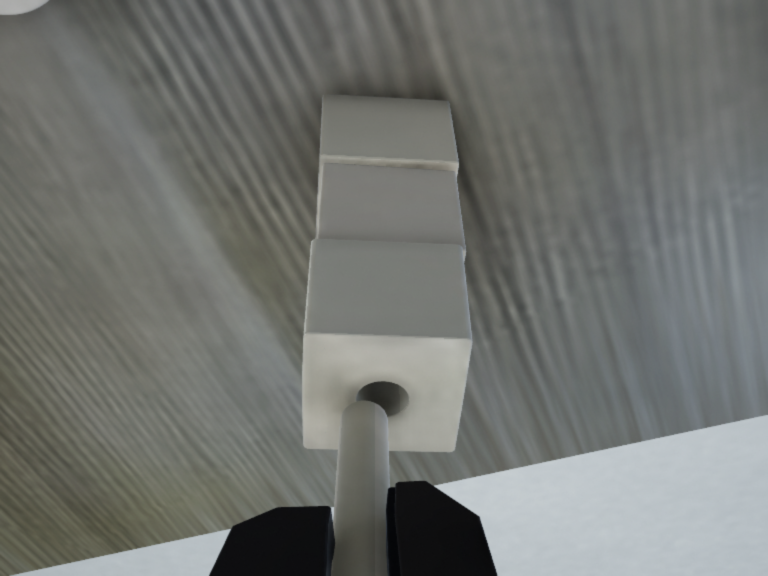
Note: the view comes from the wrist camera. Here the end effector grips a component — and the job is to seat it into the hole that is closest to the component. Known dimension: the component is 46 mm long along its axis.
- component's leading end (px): [363, 420]
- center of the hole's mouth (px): [382, 399]
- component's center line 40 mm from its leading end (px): [360, 571]
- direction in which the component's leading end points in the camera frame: [-0.01, -0.39, 0.92]
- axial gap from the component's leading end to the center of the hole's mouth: 0.0021 m
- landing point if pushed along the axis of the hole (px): [363, 411]

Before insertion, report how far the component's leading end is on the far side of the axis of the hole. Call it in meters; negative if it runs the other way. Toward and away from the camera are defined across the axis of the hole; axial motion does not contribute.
+0.0030

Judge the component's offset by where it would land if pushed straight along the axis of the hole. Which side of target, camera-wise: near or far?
Far.

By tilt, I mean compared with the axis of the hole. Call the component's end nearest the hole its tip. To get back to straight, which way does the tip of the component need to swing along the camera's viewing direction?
Toward the camera

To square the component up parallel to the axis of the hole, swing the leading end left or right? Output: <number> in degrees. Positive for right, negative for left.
0
